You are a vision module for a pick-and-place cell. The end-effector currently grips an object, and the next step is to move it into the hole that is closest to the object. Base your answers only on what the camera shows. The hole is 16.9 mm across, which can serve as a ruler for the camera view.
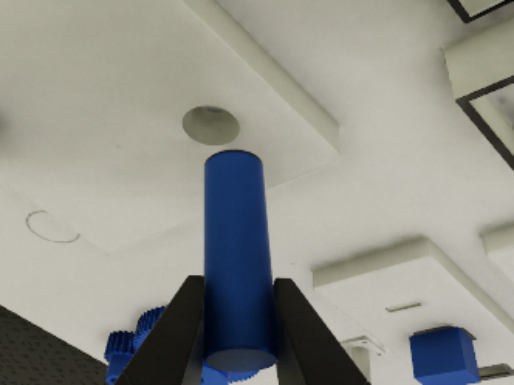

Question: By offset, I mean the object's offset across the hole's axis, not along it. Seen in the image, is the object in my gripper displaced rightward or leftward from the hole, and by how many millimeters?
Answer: Rightward, 8.0 mm
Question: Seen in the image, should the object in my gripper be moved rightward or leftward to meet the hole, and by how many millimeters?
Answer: Leftward, 8.0 mm
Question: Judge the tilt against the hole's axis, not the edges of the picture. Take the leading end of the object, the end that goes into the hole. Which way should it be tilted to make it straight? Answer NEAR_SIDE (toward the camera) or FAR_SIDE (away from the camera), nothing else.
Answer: FAR_SIDE
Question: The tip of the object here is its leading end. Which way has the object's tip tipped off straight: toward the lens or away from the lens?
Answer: Toward the lens, by 4°.
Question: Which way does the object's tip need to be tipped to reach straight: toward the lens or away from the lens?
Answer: Away from the lens, by 4°.
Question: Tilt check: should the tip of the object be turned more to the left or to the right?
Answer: right
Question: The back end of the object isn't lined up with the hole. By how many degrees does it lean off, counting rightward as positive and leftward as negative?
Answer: +8°
